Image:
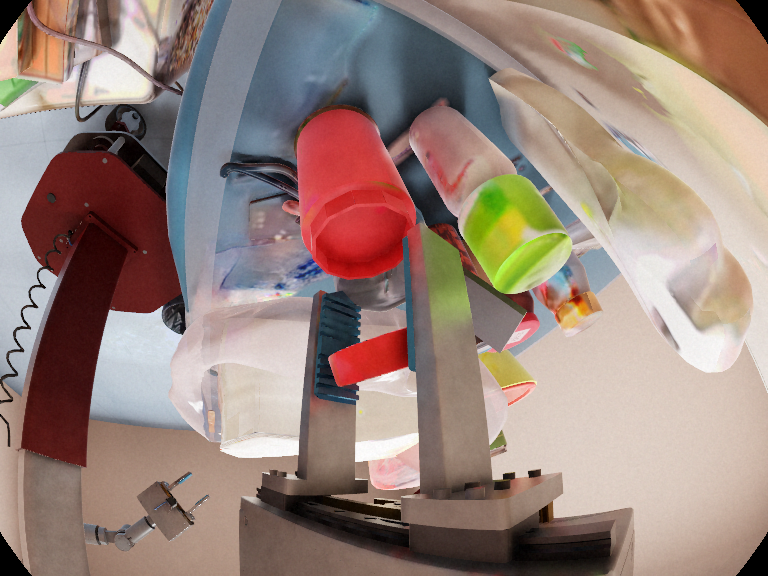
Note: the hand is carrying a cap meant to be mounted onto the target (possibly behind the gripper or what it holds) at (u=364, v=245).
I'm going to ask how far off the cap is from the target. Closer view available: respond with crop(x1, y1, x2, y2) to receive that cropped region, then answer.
crop(210, 70, 540, 400)
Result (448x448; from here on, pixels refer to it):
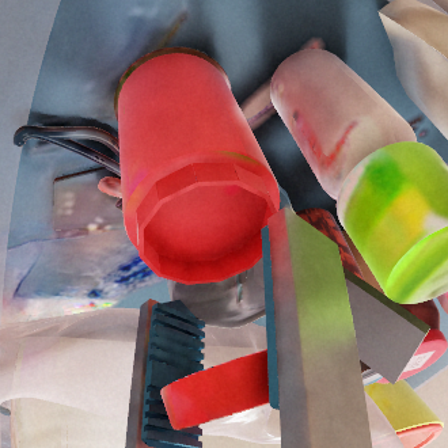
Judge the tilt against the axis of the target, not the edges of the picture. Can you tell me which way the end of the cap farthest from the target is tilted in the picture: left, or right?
Right
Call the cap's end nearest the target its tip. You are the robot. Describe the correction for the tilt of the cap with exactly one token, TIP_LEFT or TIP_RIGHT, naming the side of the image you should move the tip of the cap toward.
TIP_RIGHT
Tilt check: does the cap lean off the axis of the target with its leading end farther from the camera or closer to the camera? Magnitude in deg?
Closer, 21.3 degrees
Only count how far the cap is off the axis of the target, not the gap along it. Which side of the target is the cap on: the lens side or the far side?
the far side
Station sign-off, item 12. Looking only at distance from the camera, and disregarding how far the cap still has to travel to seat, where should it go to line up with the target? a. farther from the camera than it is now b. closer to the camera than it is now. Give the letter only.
b
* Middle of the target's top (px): [210, 237]
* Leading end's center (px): [241, 364]
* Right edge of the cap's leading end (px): [321, 338]
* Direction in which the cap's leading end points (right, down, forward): [-0.31, -0.92, 0.24]
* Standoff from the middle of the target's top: 31 mm
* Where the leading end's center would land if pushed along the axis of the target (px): [218, 279]
